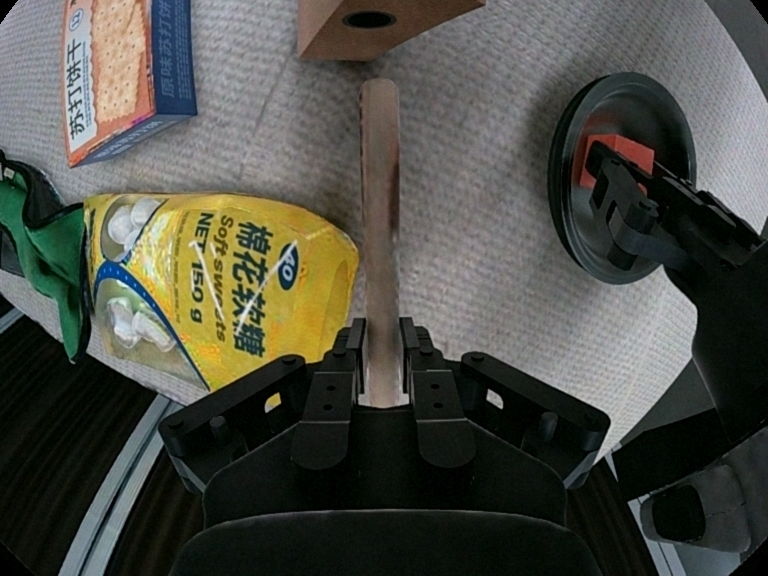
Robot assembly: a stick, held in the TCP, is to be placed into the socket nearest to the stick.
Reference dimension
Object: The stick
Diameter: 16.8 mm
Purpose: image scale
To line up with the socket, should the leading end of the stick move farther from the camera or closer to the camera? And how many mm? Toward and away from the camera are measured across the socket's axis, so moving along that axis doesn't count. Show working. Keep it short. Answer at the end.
Leading end at (378, 82), socket at (369, 20)
Gap along the axis ≈ 26.4 mm
Pushed straight in, it lands at (378, 26)
Its miss has a component of 6.5 px farther from the camera
Scale that way ≈ 0.79 px/mm
Offset = 6.5 / 0.79 = 8.2 mm
=> Closer, 8.2 mm
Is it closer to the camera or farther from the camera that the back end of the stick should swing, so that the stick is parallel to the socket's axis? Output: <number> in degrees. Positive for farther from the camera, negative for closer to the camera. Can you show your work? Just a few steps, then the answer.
If it were straight, the stick would be seen about 79° from end-on
It's seen about 74° from end-on
Its back end leans 79 - 74 = 5° closer to the camera, so its leading end points farther from the camera
=> 5
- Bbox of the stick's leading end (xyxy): [362, 77, 395, 85]
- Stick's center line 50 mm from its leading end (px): (380, 195)
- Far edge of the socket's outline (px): (369, 27)
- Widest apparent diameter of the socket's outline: 44 px
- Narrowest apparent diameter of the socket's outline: 15 px
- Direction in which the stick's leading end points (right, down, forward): [-0.01, -0.93, -0.36]
